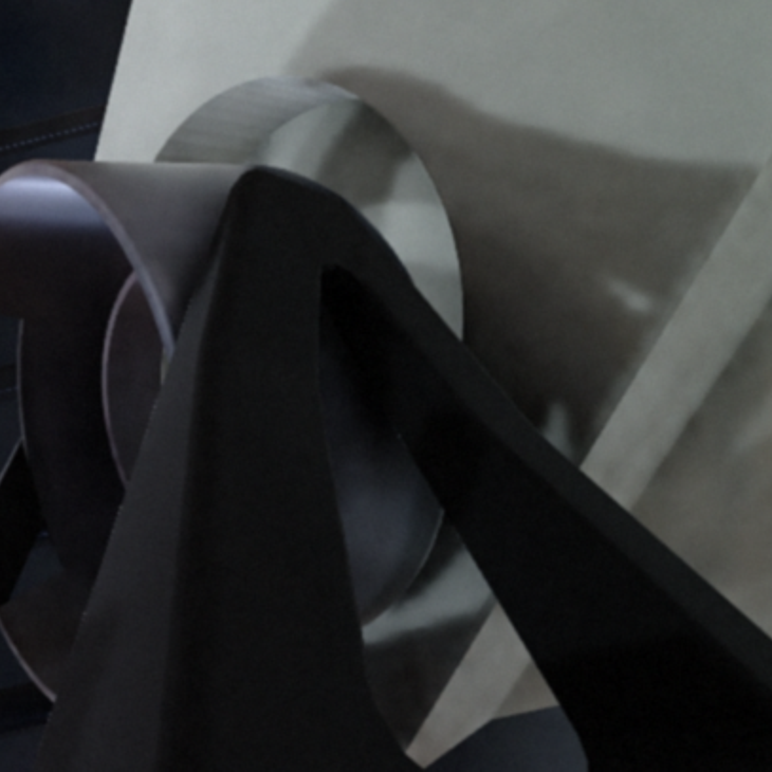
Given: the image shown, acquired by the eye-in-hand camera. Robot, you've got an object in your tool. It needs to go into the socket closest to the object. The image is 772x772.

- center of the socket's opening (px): [246, 311]
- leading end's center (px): [247, 398]
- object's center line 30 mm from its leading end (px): [79, 428]
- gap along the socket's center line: 4 mm
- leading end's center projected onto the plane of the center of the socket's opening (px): [264, 395]
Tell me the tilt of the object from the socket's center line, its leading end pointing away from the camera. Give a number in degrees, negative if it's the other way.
-3
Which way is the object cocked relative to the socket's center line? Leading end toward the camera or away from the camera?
toward
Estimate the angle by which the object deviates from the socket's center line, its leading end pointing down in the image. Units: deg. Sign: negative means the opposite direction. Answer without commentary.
-2
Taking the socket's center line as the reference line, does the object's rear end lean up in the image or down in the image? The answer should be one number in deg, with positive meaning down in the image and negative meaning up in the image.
2
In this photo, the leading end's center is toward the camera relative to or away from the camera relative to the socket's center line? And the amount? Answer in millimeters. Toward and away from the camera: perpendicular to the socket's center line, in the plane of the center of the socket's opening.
toward, 2 mm
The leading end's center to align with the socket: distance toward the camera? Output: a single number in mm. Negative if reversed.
-2
